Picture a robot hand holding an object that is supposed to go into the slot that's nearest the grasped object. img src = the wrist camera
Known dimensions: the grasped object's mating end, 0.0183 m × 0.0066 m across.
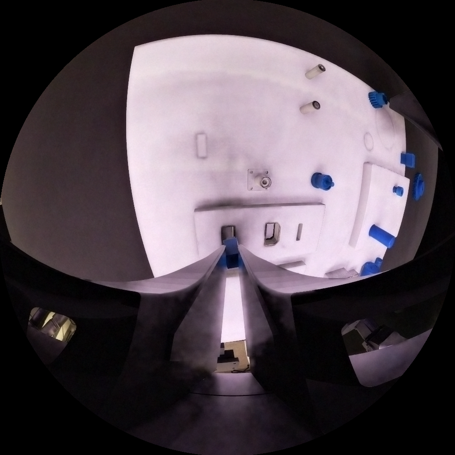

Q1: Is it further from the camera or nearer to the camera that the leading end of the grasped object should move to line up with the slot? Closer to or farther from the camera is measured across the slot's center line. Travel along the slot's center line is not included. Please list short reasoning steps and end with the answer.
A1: Leading end at (232,247), slot at (228,238)
Gap along the axis ≈ 3.4 mm
Pushed straight in, it lands at (232,245)
Its miss has a component of 7.8 px further from the camera
Scale that way ≈ 1.08 px/mm
Offset = 7.8 / 1.08 = 7.2 mm
So: Nearer
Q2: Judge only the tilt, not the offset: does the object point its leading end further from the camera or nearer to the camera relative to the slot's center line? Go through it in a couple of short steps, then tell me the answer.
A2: Leading end at (232,247)
20 mm back along its center line: (232,257)
If it were straight, that would be at (237,262)
The difference has a component of 5.4 px nearer to the camera
At about 1.17 px/mm, that's 5.4 / 1.17 = 4.6 mm
Its rear end leans asin(4.6 / 20) = 13° that way, so its leading end points further from the camera
So: Further
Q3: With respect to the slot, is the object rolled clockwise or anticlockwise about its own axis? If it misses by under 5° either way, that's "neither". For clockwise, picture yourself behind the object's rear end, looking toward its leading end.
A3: Anticlockwise
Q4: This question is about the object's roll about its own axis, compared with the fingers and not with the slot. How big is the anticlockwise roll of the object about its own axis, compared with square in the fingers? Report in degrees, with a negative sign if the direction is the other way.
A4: 9
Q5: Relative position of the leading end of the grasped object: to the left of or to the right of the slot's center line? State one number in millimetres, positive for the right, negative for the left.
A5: 1.1
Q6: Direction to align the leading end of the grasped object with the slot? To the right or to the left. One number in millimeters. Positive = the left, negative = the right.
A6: 1.1
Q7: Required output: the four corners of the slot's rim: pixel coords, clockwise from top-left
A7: (222,227), (233,226), (234,249), (223,250)
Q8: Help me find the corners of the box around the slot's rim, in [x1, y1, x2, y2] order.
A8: [222, 226, 234, 250]
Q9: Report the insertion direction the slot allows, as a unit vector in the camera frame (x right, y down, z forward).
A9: [-0.13, -0.39, 0.91]
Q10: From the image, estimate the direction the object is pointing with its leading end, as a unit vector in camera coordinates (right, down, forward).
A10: [0.03, -0.21, 0.98]
